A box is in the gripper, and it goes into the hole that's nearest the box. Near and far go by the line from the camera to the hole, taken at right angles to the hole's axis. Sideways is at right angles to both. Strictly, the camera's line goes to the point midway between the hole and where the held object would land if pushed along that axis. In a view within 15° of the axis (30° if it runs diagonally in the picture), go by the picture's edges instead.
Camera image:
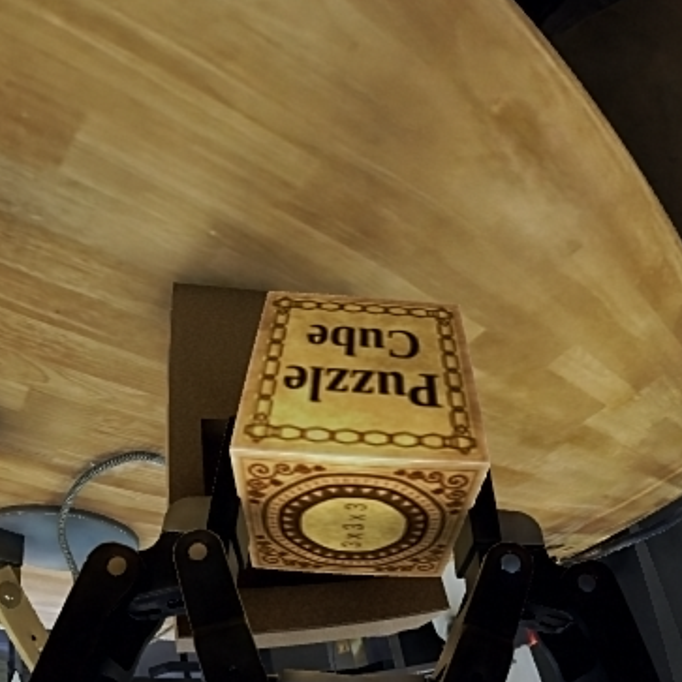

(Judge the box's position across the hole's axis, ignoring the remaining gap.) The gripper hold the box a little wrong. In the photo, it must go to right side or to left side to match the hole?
Left side
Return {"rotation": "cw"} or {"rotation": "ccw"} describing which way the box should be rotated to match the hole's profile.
{"rotation": "ccw"}
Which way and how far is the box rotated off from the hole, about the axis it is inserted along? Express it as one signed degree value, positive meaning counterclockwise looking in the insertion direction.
-14°
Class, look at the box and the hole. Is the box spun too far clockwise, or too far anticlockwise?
clockwise
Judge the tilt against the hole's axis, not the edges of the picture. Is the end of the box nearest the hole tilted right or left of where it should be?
right
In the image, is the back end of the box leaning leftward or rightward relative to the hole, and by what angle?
Leftward, 16°
